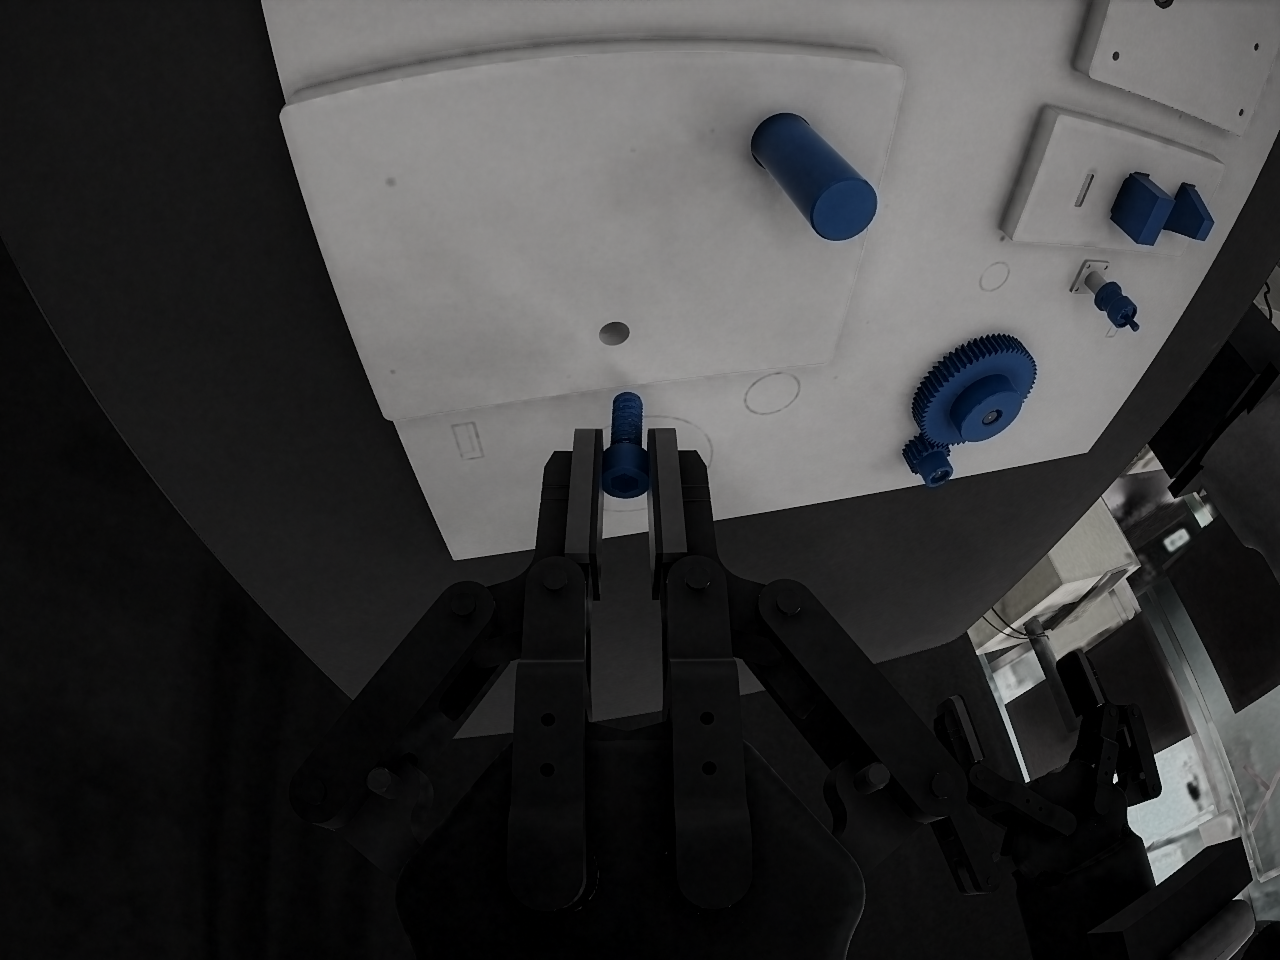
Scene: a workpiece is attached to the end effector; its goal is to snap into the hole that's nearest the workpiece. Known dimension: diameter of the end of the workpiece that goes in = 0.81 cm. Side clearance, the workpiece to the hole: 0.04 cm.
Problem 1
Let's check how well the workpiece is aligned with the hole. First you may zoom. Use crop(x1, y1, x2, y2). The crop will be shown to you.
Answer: crop(490, 300, 710, 520)
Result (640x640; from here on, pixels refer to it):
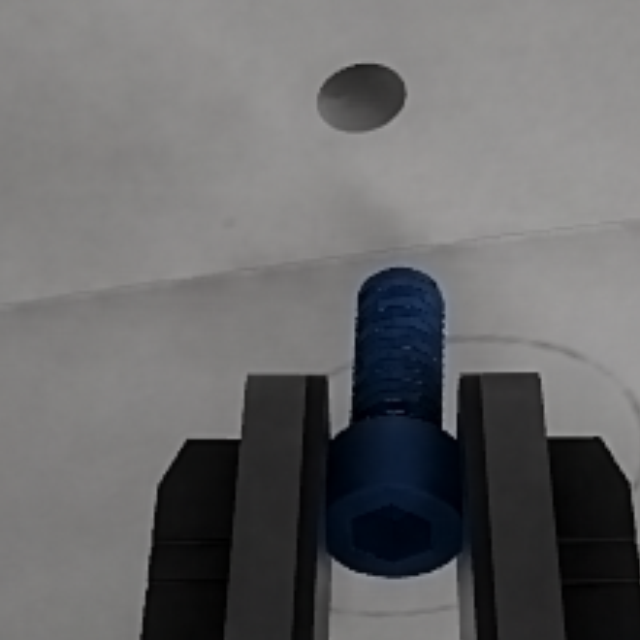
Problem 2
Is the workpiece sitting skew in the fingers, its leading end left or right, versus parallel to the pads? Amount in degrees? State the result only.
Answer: 2° right
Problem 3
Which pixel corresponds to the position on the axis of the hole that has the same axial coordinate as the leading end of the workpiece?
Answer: (404, 266)
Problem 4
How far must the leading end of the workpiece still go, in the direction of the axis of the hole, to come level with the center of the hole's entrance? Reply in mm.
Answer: 24.4 mm
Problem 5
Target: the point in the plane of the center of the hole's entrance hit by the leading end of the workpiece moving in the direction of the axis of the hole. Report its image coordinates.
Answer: (358, 131)
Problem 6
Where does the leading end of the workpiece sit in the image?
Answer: (401, 298)
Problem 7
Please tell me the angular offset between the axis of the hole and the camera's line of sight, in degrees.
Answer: 41
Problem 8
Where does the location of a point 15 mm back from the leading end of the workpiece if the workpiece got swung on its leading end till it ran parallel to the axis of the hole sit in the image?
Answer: (431, 418)
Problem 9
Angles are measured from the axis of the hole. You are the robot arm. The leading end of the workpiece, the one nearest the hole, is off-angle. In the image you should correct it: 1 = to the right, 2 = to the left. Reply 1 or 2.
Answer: 2
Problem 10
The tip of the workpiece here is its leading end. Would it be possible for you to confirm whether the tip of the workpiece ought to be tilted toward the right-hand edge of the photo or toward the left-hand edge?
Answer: It ought to be tilted toward the left-hand edge.
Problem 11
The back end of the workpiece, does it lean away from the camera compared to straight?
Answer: No
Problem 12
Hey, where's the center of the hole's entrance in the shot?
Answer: (361, 99)
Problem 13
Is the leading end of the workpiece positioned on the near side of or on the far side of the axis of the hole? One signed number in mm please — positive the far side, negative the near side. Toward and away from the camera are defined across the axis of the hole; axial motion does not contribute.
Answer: 4.1
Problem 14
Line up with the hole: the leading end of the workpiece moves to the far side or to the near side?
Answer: Near side
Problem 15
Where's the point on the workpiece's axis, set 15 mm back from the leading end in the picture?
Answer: (396, 417)
